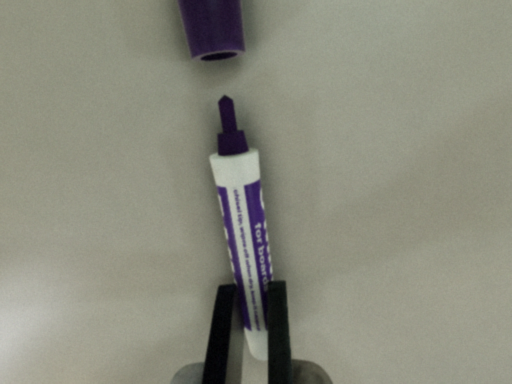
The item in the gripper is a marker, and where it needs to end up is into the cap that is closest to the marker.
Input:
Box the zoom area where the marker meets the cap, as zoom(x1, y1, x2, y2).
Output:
zoom(120, 0, 290, 170)
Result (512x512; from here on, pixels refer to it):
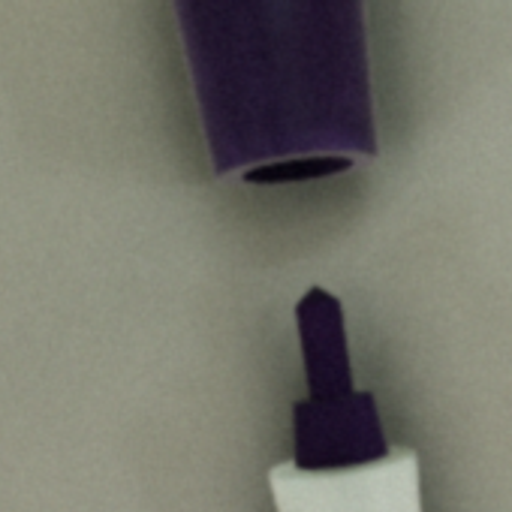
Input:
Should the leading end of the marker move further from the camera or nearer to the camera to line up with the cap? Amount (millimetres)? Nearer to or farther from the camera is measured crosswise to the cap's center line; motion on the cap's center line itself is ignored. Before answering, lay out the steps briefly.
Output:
Leading end at (314, 284), cap at (298, 170)
Gap along the axis ≈ 10.5 mm
Pushed straight in, it lands at (295, 175)
Its miss has a component of 4.3 px further from the camera
Scale that way ≈ 1.83 px/mm
Offset = 4.3 / 1.83 = 2.3 mm
So: nearer, 2.3 mm
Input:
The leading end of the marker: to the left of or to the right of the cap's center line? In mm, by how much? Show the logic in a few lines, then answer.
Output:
Leading end at (314, 284), cap at (298, 170)
Gap along the axis ≈ 10.5 mm
Pushed straight in, it lands at (295, 175)
Its miss has a component of 3.2 px to the left
Scale that way ≈ 9.91 px/mm
Offset = 3.2 / 9.91 = 0.3 mm
So: left, 0.3 mm
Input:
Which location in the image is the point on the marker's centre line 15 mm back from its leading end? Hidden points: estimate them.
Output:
(336, 424)
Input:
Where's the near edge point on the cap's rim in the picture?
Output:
(296, 159)
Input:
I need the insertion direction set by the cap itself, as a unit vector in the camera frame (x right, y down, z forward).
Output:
[-0.14, -0.93, -0.34]
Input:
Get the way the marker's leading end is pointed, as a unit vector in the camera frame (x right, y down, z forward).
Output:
[-0.13, -0.94, -0.32]
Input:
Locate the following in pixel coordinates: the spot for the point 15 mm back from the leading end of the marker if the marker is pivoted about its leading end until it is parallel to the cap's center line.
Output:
(338, 423)
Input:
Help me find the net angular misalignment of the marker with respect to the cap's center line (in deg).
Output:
2°
